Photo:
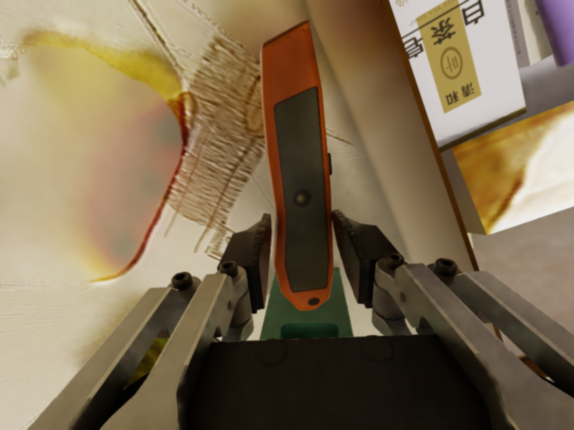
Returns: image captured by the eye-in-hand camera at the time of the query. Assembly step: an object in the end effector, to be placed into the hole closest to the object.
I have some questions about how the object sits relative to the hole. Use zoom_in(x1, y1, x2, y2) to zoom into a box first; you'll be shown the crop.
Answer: zoom_in(140, 90, 460, 410)
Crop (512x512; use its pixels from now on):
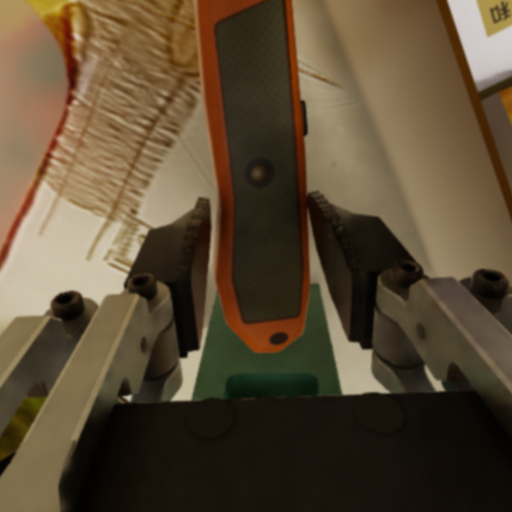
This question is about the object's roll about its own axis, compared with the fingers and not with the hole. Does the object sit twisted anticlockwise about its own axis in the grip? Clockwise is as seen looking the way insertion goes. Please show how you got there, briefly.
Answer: Across its leading end, its midline runs from (253, 346) to (282, 340)
Square in the fingers, that would run from (253, 344) to (283, 342)
So it's rolled about 10° anticlockwise
Final answer: yes
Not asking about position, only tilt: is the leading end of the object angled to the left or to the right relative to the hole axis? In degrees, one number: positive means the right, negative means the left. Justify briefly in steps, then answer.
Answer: Leading end at (268, 343)
50 mm back along its center line: (258, 222)
If it were straight, that would be at (259, 224)
The difference has a component of 0.9 px to the left
At about 2.88 px/mm, that's 0.9 / 2.88 = 0.3 mm
Its back end leans asin(0.3 / 50) = 0° that way
Final answer: 0
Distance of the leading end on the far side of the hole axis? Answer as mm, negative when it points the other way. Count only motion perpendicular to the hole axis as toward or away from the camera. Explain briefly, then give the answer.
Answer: Leading end at (268, 343), hole at (271, 394)
Gap along the axis ≈ 19.6 mm
Pushed straight in, it lands at (271, 383)
Its miss has a component of 11.5 px further from the camera
Scale that way ≈ 1.98 px/mm
Offset = 11.5 / 1.98 = 5.8 mm
Final answer: 5.8
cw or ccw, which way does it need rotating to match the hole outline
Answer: cw
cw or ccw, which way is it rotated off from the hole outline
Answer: ccw
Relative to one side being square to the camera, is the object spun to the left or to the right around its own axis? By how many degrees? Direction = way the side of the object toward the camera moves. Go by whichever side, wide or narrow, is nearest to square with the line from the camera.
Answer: right, 11°
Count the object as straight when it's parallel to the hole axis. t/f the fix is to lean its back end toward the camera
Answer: true
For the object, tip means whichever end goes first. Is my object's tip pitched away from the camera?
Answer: No.
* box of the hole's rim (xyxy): [222, 373, 321, 419]
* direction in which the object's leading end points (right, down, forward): [0.10, 0.95, 0.29]
